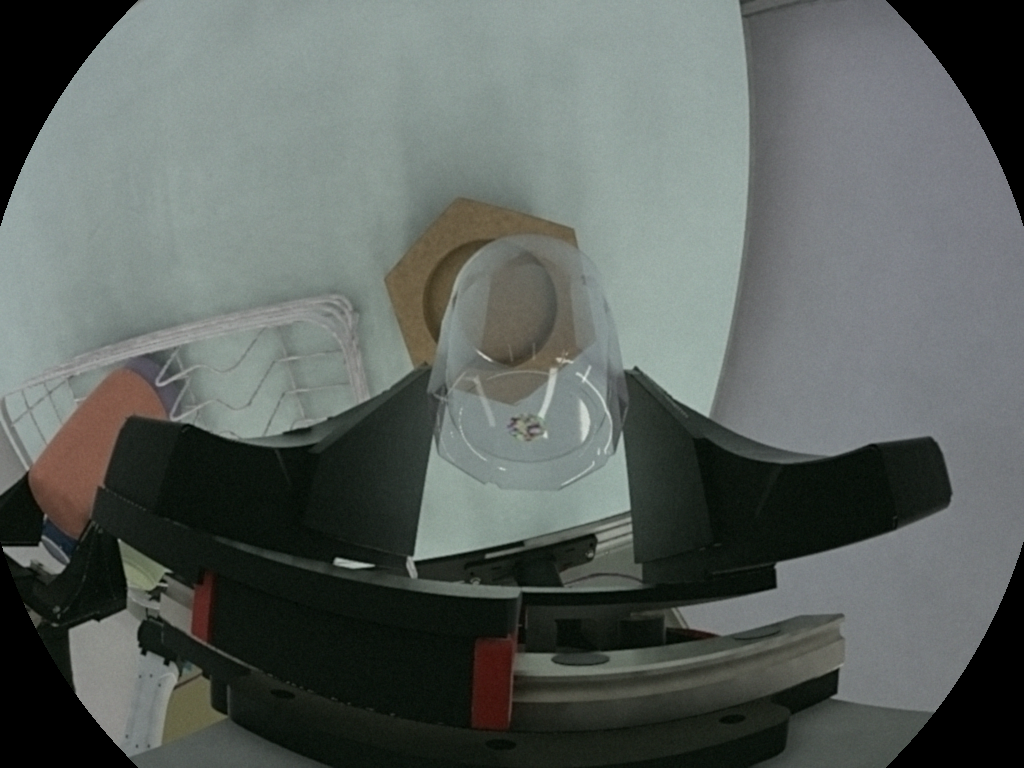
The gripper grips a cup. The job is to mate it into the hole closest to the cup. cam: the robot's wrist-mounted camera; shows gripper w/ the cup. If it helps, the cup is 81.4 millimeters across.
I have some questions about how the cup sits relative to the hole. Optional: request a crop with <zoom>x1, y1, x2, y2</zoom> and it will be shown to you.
<zoom>270, 100, 650, 480</zoom>
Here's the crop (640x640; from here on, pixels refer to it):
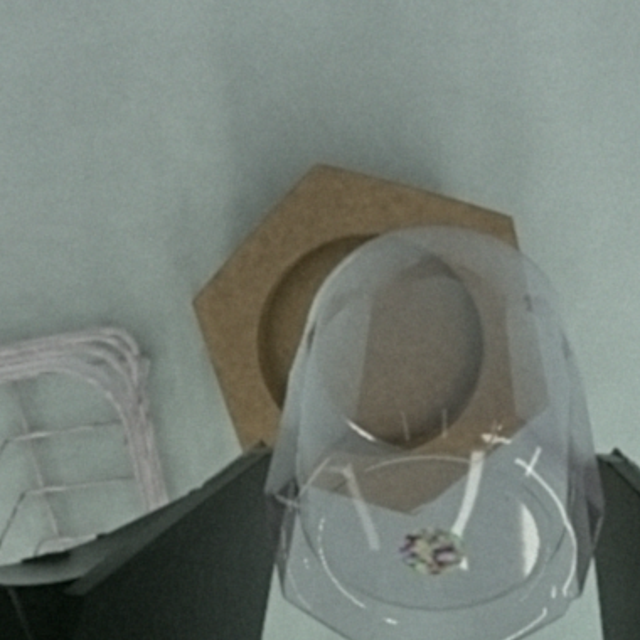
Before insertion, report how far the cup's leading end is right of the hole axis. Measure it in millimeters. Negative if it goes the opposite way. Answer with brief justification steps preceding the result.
Leading end at [438, 351], hole at [367, 349]
Gap along the axis ≈ 34.6 mm
Pushed straight in, it lands at [441, 329]
Its miss has a component of 74.1 px right
Scale that way ≈ 2.74 px/mm
Offset = 74.1 / 2.74 = 27.0 mm
=> +27.0
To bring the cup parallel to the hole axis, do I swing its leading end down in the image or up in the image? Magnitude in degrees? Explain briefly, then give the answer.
Leading end at [438, 351]
50 mm back along its center line: [434, 442]
If it were straight, that would be at [430, 400]
The difference has a component of 43.9 px down in the image
At about 3.98 px/mm, that's 43.9 / 3.98 = 11.0 mm
Its rear end leans asin(11.0 / 50) = 13° that way, so its leading end points up in the image
=> Down, 13 degrees
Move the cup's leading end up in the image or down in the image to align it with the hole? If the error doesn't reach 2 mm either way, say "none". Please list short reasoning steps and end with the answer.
Leading end at [438, 351], hole at [367, 349]
Gap along the axis ≈ 34.6 mm
Pushed straight in, it lands at [441, 329]
Its miss has a component of 21.1 px up in the image
Scale that way ≈ 2.66 px/mm
Offset = 21.1 / 2.66 = 7.9 mm
=> Down
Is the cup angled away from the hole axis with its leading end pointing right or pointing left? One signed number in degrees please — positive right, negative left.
-1
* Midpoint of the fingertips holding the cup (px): [434, 435]
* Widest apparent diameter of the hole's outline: 229 px
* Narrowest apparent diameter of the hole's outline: 220 px
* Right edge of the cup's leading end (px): [568, 355]
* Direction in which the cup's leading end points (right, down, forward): [0.06, -0.61, 0.79]
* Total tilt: 13 degrees
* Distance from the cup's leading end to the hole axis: 28.2 mm
